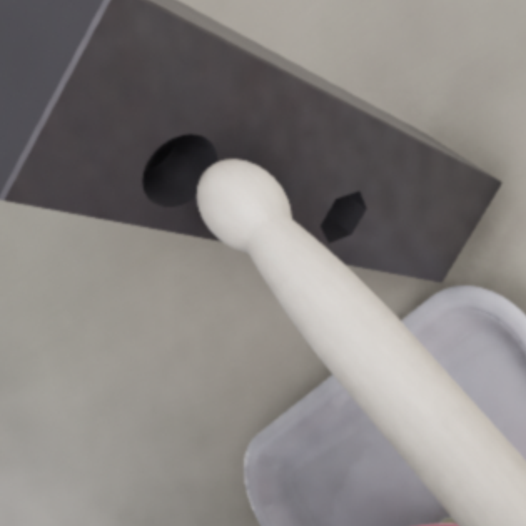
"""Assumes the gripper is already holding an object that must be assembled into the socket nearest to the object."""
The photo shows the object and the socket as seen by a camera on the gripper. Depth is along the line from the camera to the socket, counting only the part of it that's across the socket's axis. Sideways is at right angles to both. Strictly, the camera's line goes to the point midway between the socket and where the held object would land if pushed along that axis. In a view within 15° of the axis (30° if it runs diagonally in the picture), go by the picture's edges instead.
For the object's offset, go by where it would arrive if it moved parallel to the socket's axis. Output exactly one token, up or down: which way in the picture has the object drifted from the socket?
up
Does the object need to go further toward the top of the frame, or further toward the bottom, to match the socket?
Further toward the bottom
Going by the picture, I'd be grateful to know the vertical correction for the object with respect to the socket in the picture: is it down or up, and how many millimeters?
Down, 3.8 mm
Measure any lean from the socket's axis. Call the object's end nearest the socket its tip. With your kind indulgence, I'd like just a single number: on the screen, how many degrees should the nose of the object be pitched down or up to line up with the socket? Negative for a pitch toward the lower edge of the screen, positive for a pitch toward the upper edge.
-9°
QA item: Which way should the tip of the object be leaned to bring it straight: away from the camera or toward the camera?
The tip should be leaned 9° away from the camera.
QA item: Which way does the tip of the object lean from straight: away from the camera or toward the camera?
The tip leans 9° toward the camera.
